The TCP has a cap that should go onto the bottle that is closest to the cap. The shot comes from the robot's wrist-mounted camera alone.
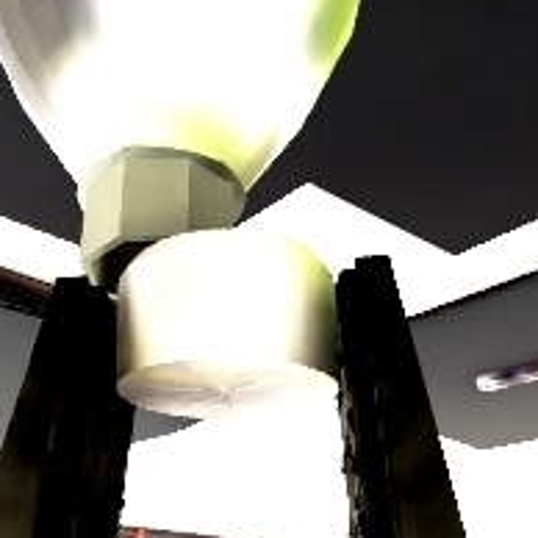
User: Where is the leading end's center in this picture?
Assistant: x=226, y=275

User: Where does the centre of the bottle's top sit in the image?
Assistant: x=159, y=275

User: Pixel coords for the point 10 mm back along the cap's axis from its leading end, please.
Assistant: x=226, y=345

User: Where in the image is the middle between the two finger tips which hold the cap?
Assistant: x=227, y=331

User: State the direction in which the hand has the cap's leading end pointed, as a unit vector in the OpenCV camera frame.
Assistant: [0.01, -0.92, 0.40]

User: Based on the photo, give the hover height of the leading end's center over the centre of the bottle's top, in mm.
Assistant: 3.4

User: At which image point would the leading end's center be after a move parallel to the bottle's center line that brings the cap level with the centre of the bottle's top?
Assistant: x=226, y=253

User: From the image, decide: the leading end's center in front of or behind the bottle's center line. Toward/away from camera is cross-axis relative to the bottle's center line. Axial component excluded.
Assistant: In front

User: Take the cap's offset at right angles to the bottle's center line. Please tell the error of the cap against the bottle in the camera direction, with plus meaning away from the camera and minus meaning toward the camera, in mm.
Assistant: -6.4 mm

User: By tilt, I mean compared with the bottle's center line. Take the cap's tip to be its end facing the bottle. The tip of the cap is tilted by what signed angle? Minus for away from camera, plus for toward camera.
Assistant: +3°

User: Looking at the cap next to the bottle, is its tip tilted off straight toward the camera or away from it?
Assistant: Its tip is tilted off toward the camera.
